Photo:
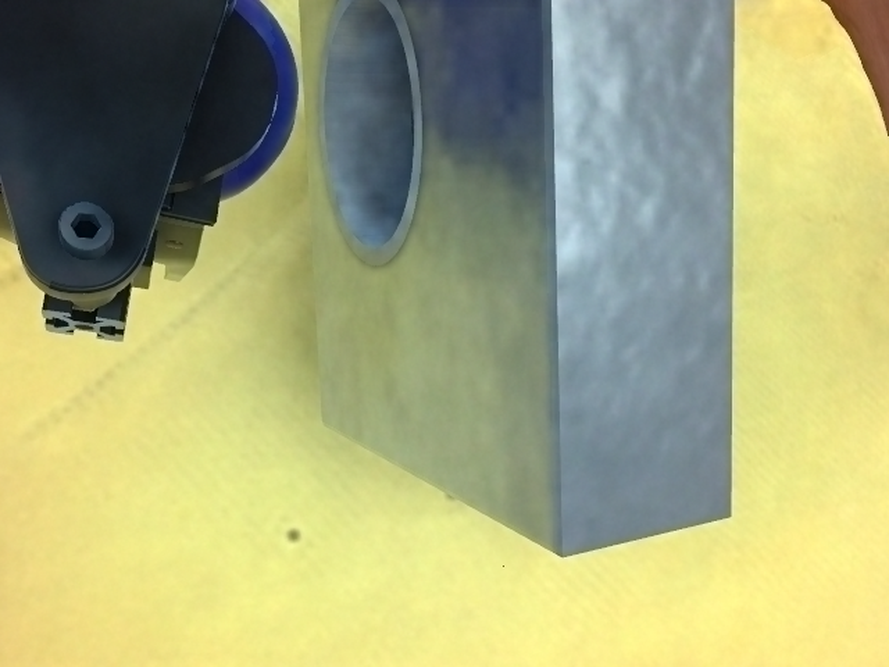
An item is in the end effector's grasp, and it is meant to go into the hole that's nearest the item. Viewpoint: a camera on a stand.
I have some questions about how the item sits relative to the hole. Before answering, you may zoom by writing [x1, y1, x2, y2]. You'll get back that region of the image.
[80, 0, 560, 480]
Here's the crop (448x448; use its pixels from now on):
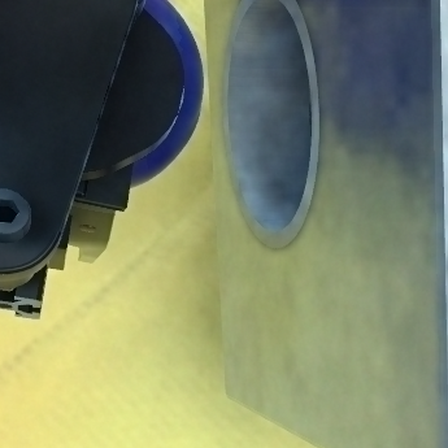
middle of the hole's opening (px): (266, 116)
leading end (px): (200, 110)
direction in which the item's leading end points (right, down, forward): [0.95, 0.23, 0.19]
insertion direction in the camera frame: [0.89, -0.10, 0.45]
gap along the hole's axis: 9 mm
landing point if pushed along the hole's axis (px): (249, 110)
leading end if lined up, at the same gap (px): (216, 116)

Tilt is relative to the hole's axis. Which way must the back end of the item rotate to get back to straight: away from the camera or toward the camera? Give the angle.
Toward the camera, 19°

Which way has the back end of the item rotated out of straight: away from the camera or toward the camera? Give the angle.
Away from the camera, 19°

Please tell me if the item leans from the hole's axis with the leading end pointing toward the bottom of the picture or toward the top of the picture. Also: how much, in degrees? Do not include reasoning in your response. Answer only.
down, 15°

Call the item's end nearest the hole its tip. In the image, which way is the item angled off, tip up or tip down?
Tip down

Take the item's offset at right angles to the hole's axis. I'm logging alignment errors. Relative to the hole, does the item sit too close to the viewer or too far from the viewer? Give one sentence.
It sits too far from the viewer.

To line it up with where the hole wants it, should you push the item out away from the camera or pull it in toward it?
Pull in
